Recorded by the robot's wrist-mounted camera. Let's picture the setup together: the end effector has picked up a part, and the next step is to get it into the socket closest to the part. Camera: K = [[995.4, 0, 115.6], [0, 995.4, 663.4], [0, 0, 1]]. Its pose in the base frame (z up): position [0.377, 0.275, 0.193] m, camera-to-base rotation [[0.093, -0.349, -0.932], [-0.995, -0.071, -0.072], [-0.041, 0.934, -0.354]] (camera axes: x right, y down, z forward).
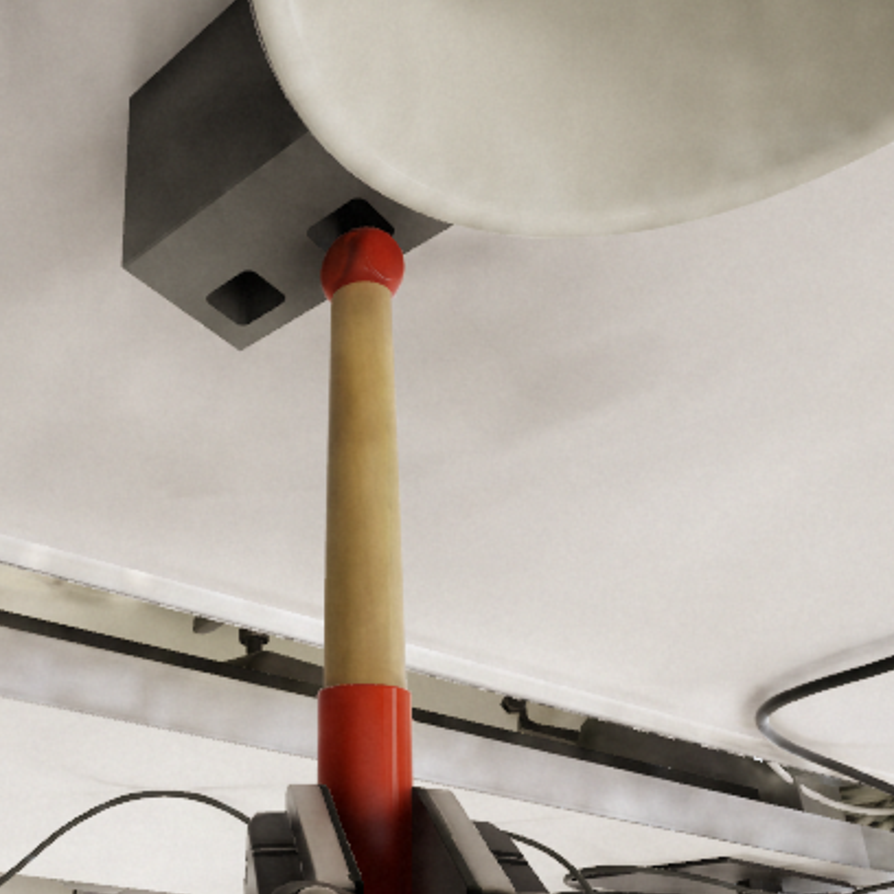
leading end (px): [362, 240]
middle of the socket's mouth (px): [350, 232]
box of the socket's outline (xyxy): [302, 194, 398, 267]
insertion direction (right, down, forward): [0.04, -0.93, 0.35]
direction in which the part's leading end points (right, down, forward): [0.05, -0.98, 0.21]
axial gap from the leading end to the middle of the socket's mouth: 2.4 mm
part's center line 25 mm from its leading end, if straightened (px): [368, 349]
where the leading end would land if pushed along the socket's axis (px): [361, 230]
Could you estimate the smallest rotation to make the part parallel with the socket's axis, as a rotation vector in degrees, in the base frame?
[0, 9, 0]
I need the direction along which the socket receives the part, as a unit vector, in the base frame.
[0.00, 0.00, -1.00]
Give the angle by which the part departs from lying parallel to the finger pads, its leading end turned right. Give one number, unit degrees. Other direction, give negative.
0.1
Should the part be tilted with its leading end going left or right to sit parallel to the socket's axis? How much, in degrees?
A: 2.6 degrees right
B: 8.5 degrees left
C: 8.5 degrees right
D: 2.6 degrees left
D
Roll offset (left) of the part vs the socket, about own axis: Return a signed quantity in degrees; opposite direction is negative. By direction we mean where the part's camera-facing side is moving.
13.8
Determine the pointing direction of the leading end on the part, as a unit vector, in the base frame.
[0.15, 0.01, -0.99]
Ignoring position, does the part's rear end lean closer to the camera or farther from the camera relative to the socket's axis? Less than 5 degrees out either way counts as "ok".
farther
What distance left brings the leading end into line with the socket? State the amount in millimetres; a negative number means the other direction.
2.0
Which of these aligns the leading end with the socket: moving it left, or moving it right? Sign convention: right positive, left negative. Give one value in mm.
-2.0
